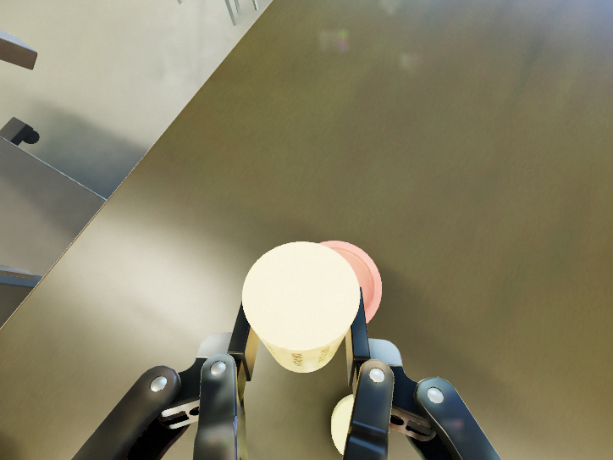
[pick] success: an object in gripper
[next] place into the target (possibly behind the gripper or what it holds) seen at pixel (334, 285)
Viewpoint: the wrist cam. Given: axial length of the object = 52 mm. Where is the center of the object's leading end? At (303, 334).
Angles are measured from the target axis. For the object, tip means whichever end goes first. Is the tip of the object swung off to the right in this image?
No.

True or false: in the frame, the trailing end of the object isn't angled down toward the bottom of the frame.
True

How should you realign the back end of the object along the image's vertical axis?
Tilt it down

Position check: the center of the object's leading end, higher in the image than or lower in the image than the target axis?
lower

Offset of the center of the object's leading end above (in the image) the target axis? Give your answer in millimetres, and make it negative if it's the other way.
-26.1
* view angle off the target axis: 7 degrees
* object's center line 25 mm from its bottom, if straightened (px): (298, 336)
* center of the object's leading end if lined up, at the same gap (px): (334, 284)
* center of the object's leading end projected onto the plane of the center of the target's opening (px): (304, 333)
